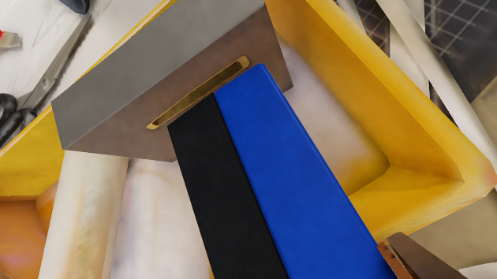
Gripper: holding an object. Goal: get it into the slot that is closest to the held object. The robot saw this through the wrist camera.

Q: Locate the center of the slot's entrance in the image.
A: (194, 95)
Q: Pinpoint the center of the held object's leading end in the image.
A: (212, 96)
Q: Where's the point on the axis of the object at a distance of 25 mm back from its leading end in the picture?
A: (234, 147)
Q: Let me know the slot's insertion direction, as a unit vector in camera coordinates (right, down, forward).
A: [-0.44, -0.85, 0.29]
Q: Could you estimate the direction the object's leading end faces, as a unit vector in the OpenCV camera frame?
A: [-0.38, -0.82, 0.43]
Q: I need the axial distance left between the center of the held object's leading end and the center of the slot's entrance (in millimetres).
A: 9
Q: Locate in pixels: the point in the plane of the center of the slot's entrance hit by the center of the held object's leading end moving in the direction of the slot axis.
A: (203, 78)
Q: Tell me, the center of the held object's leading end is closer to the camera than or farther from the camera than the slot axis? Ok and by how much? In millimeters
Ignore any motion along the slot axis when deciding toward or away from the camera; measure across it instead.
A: 9 mm closer
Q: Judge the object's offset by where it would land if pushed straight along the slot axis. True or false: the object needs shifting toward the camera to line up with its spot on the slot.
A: False
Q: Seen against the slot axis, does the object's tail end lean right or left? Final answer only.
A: Left
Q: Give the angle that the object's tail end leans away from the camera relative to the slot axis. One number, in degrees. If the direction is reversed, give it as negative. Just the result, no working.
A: -9
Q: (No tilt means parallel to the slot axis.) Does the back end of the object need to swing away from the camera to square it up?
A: Yes
